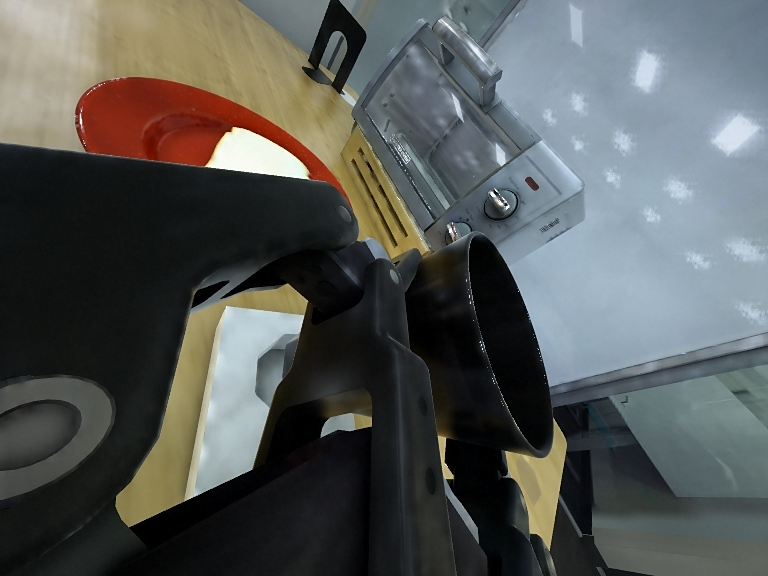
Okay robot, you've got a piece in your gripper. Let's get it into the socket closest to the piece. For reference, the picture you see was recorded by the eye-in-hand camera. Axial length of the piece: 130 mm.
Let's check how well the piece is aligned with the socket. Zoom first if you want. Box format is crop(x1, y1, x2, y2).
crop(140, 140, 550, 550)
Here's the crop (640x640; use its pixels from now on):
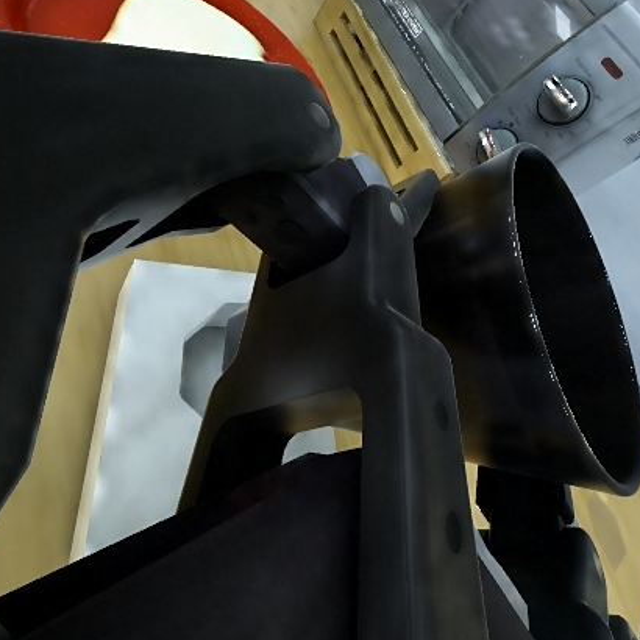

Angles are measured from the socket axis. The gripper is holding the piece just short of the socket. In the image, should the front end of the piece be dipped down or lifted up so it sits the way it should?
down

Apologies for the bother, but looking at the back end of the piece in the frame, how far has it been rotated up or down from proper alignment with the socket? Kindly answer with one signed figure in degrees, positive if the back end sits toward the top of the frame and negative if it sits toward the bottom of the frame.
-10°

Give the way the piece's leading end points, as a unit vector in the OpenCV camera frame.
[-0.74, 0.29, 0.61]

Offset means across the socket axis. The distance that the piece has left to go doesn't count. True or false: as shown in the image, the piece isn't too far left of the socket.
True

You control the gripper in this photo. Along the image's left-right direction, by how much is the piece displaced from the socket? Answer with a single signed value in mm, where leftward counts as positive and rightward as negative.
-7.2 mm

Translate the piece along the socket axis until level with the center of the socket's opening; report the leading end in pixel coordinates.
(268, 352)

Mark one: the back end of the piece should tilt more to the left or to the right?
left

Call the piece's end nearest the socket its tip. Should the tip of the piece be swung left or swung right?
It should be swung right.

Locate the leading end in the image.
(276, 346)

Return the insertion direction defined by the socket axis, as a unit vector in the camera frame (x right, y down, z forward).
[-0.62, 0.51, 0.60]

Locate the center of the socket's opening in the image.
(250, 362)

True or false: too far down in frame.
False
